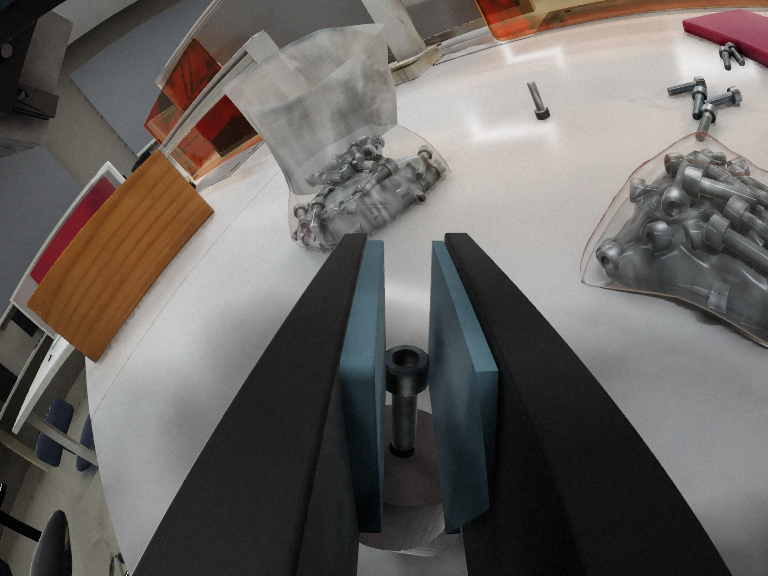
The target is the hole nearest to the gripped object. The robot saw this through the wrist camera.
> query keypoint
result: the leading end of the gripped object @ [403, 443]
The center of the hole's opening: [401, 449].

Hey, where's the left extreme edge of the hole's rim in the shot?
[388, 445]

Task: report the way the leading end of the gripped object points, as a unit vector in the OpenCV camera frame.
[0.02, 0.89, 0.45]

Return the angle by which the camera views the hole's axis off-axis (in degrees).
45.6°

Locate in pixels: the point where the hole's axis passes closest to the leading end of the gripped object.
[403, 442]

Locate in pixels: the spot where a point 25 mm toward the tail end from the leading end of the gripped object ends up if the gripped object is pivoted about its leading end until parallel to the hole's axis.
[425, 354]

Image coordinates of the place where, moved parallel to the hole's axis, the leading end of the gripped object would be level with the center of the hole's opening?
[401, 449]

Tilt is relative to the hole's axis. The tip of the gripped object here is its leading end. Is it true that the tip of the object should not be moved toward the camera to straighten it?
No

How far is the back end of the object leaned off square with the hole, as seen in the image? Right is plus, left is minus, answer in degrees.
-7.8°

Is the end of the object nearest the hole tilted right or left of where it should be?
right
